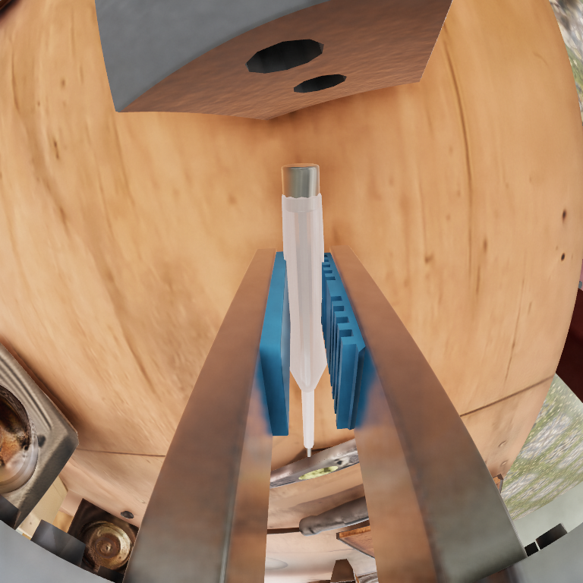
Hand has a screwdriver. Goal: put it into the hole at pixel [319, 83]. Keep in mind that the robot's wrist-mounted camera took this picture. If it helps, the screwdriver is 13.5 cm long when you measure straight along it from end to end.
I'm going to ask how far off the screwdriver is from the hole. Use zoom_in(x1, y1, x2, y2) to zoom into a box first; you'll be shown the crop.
zoom_in(70, 0, 380, 310)
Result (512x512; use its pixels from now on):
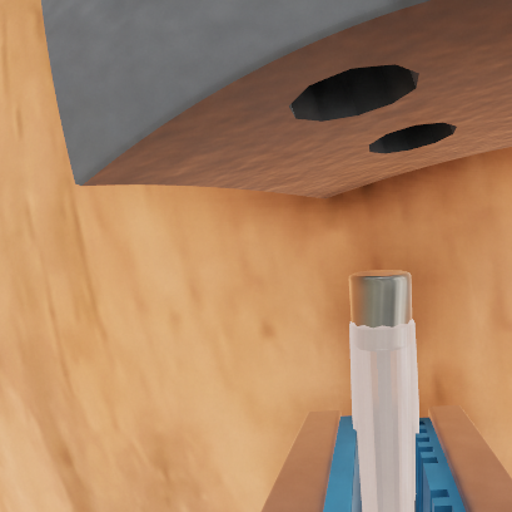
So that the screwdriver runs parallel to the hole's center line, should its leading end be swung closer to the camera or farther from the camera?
farther
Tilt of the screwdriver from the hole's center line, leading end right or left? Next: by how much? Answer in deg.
13° right
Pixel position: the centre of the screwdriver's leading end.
[379, 272]
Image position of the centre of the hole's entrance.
[412, 138]
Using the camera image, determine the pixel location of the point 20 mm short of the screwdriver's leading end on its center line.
[385, 400]
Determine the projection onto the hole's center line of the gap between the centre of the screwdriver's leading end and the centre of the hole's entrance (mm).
18.5
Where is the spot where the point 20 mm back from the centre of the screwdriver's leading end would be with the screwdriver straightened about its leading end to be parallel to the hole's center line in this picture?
[414, 401]
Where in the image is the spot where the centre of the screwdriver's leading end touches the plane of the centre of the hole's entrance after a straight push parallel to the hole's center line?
[344, 154]
